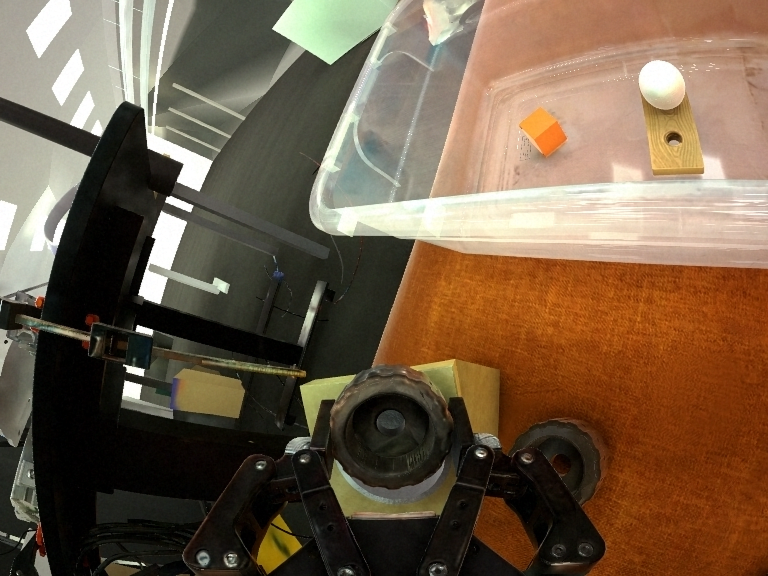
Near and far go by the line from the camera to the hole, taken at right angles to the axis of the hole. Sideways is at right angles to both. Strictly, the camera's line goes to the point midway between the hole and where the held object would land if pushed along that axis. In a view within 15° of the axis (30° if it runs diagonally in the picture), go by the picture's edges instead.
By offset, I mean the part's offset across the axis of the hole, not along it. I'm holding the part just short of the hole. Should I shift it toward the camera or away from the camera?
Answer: I should shift it away from the camera.
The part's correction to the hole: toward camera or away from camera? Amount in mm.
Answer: Away from camera, 24.1 mm.
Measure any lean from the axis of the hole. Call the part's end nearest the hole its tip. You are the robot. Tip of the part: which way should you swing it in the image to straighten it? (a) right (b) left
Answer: a
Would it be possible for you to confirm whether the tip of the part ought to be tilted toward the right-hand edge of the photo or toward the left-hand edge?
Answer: It ought to be tilted toward the right-hand edge.
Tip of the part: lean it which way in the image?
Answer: Right
